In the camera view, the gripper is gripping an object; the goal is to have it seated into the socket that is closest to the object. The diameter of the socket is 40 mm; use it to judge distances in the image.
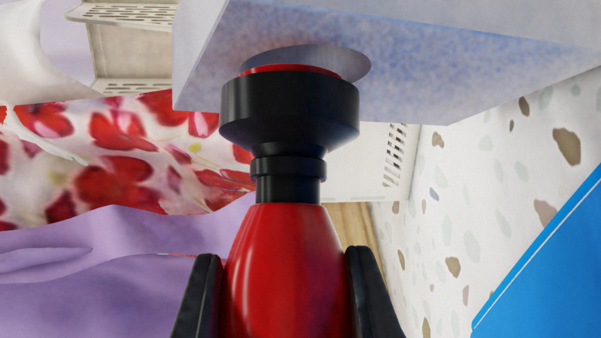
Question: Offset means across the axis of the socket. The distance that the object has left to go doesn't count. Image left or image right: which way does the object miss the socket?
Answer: Image left
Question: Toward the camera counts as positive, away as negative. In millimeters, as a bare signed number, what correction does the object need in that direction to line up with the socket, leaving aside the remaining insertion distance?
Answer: -8.6
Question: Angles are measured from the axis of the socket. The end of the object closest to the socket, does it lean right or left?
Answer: It leans right.
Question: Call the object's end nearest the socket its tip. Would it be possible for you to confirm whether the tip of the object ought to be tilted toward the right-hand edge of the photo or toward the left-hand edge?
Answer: It ought to be tilted toward the left-hand edge.
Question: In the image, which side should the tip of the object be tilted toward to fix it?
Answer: Left
